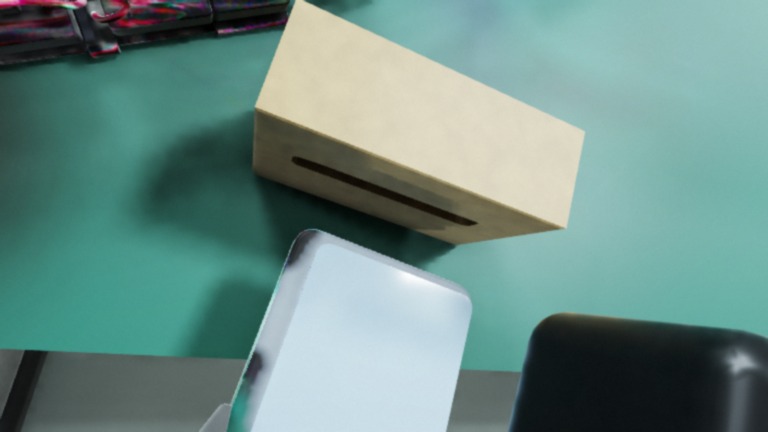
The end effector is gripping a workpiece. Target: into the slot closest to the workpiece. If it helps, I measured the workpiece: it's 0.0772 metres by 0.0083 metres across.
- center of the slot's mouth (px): (387, 193)
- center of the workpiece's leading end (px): (390, 258)
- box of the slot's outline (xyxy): [291, 156, 475, 225]
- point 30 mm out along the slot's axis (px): (366, 263)
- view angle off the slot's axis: 74°
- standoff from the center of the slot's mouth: 25.3 mm
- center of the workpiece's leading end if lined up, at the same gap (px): (370, 252)
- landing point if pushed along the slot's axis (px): (406, 200)
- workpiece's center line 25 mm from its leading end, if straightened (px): (373, 320)
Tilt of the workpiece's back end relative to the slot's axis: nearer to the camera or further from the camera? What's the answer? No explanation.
nearer
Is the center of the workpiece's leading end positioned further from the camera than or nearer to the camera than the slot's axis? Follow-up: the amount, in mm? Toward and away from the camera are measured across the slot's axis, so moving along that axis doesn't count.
2.2 mm further
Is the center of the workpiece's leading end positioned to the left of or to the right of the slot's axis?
right
